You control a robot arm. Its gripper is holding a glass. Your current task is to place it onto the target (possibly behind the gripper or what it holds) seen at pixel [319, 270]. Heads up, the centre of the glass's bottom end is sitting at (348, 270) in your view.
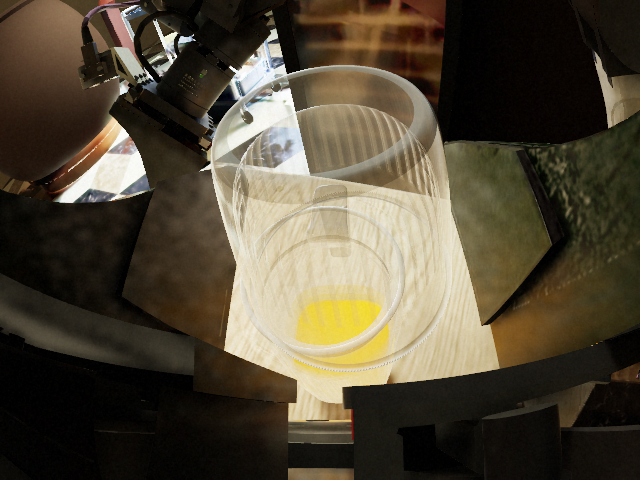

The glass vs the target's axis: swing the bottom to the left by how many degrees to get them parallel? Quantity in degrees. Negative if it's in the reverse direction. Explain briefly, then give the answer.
Bottom at (348, 270)
50 mm back along its center line: (333, 189)
If it were straight, that would be at (338, 191)
The difference has a component of 4.2 px to the left
At about 3.31 px/mm, that's 4.2 / 3.31 = 1.3 mm
Its tail end leans asin(1.3 / 50) = 1° that way, so its bottom points to the right
Answer: 1

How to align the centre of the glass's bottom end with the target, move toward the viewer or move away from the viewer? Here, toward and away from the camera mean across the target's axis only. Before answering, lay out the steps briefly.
Bottom at (348, 270), target at (319, 270)
Gap along the axis ≈ 2.5 mm
Pushed straight on, it lands at (349, 272)
Its miss has a component of 8.0 px toward the viewer
Scale that way ≈ 1.99 px/mm
Offset = 8.0 / 1.99 = 4.0 mm
Answer: away

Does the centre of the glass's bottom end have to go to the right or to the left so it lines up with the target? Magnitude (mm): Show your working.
Bottom at (348, 270), target at (319, 270)
Gap along the axis ≈ 2.5 mm
Pushed straight on, it lands at (349, 272)
Its miss has a component of 28.2 px to the right
Scale that way ≈ 2.27 px/mm
Offset = 28.2 / 2.27 = 12.4 mm
Answer: 12.4 mm left

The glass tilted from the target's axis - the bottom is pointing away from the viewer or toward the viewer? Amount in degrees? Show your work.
If it were straight, the glass would be seen about 28° from end-on
It's seen about 30° from end-on
Its tail end leans 30 - 28 = 2° away from the viewer, so its bottom points toward the viewer
Answer: 2 deg toward
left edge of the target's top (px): (238, 286)
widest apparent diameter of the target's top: 168 px
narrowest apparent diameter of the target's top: 147 px
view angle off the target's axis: 29 deg
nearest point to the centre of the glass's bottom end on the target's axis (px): (319, 268)
